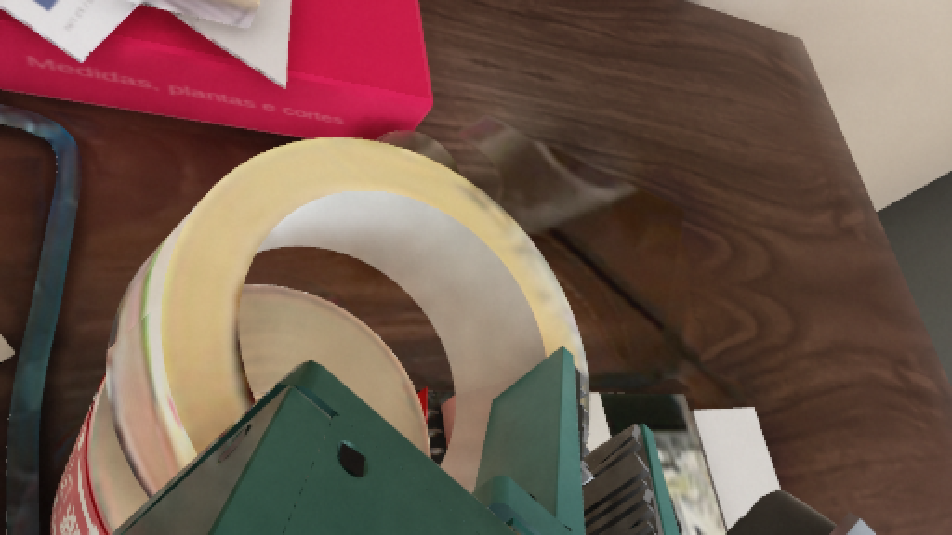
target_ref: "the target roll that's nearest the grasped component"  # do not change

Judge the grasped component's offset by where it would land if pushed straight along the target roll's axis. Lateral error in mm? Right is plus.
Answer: 7.7 mm
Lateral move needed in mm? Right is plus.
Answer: -7.7 mm
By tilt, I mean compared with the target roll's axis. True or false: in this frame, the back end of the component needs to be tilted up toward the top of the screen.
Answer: True
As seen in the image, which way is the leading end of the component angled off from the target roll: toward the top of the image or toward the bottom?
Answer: top
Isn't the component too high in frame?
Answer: Yes
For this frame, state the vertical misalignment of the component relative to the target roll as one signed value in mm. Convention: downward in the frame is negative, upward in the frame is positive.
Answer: +12.6 mm
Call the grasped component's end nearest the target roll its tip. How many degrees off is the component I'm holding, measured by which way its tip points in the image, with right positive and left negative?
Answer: -9°
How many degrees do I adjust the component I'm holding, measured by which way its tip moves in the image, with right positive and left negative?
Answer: 9°
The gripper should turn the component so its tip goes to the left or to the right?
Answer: So the tip goes to the right.
